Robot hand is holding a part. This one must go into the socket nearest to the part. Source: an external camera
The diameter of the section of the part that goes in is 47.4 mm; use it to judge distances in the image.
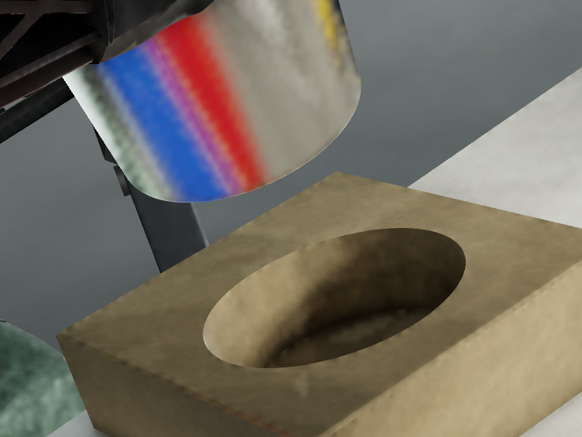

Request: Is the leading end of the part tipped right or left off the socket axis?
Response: Right
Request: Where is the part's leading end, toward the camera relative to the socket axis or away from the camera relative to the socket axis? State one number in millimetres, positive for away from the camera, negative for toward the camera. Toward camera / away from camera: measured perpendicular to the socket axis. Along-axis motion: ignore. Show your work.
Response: Leading end at (243, 124), socket at (333, 294)
Gap along the axis ≈ 38.5 mm
Pushed straight in, it lands at (307, 313)
Its miss has a component of 9.7 px toward the camera
Scale that way ≈ 2.28 px/mm
Offset = 9.7 / 2.28 = 4.3 mm
=> -4.3
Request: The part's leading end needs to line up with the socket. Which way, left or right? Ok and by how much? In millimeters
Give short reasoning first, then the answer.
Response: Leading end at (243, 124), socket at (333, 294)
Gap along the axis ≈ 38.5 mm
Pushed straight in, it lands at (307, 313)
Its miss has a component of 30.3 px left
Scale that way ≈ 5.41 px/mm
Offset = 30.3 / 5.41 = 5.6 mm
=> Right, 5.6 mm
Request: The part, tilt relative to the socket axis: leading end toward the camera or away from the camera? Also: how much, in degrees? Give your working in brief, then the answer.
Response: If it were straight, the part would be seen about 71° from end-on
It's seen about 60° from end-on
Its back end leans 71 - 60 = 11° toward the camera, so its leading end points away from the camera
=> Away, 11 degrees
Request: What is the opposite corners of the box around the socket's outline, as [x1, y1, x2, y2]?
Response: [203, 228, 465, 368]
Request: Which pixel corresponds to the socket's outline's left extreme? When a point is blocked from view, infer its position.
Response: (203, 338)
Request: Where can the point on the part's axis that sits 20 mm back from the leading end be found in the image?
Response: (201, 30)
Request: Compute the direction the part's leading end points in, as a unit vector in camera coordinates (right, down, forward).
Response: [0.31, 0.75, 0.59]
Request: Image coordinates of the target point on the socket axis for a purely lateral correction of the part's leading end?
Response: (270, 107)
